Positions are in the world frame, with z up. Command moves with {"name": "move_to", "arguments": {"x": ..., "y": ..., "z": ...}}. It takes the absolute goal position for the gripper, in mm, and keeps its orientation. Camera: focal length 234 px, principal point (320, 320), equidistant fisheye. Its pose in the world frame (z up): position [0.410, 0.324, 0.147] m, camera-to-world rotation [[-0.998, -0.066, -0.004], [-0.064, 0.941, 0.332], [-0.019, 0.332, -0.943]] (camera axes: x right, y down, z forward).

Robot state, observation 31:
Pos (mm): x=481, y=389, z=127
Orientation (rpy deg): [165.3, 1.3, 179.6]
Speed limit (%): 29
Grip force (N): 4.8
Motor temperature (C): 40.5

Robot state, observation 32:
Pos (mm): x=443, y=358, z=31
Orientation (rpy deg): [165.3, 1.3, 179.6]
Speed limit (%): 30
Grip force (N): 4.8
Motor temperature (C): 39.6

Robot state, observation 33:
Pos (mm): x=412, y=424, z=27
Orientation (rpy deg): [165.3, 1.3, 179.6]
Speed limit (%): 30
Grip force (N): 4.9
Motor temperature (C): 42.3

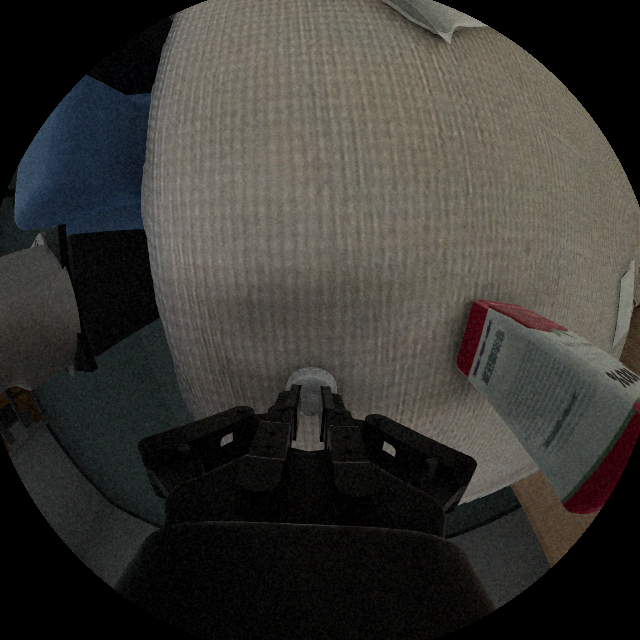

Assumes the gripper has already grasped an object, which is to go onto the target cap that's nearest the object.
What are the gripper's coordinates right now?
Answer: x=412, y=424, z=27
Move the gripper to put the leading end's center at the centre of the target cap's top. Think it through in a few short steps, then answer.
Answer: Now at x=412, y=424, z=27
Move by x=0, y=0, z=-4
x: 412 + 0 = 412
y: 424 + 0 = 424
z: 27 - 4 = 23
Final answer: {"name": "move_to", "arguments": {"x": 412, "y": 424, "z": 23}}
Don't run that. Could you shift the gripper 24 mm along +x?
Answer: {"name": "move_to", "arguments": {"x": 436, "y": 424, "z": 27}}
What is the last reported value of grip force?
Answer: 4.9 N
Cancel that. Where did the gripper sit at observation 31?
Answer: x=481, y=389, z=127
